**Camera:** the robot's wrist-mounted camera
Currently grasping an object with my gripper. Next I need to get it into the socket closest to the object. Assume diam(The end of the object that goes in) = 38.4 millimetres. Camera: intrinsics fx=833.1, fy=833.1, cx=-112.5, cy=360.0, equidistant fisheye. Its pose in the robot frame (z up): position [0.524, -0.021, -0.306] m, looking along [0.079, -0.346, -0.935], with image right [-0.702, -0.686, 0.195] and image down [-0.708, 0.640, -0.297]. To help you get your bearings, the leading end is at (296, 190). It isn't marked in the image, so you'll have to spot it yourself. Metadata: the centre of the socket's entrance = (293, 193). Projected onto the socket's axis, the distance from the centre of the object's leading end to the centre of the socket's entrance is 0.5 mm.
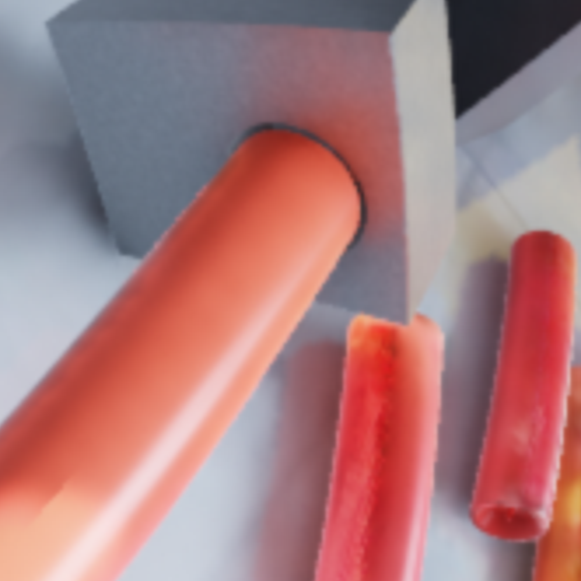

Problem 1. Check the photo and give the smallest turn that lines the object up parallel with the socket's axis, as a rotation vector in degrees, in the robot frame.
[1, 0, 0]
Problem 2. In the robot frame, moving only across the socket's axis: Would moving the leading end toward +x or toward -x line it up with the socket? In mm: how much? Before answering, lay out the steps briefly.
Move to the right ≈ -0.1 mm, along [-0.98, 0.00, 0.18]
Move further from the camera ≈ 2.0 mm, along [-0.18, 0.00, -0.98]
x: -0.1 × -0.98 + 2.0 × -0.18 = -0.3 mm
Final answer: -x, 0.3 mm
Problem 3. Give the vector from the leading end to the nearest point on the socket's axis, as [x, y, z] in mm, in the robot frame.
[-0.3, 0.0, -2.0]
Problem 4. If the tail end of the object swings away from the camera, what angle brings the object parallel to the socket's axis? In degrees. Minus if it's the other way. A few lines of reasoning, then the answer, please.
Leading end at (296, 190)
50 mm back along its center line: (207, 307)
If it were straight, that would be at (208, 304)
The difference has a component of 2.8 px further from the camera
At about 2.64 px/mm, that's 2.8 / 2.64 = 1.1 mm
Its tail end leans asin(1.1 / 50) = 1° that way, so its leading end points nearer to the camera
Final answer: -1
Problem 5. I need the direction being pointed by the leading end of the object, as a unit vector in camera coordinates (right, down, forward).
[0.68, -0.65, 0.33]
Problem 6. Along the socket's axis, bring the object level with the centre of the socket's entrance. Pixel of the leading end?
(297, 189)
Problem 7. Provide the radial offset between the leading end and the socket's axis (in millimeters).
2.0 mm
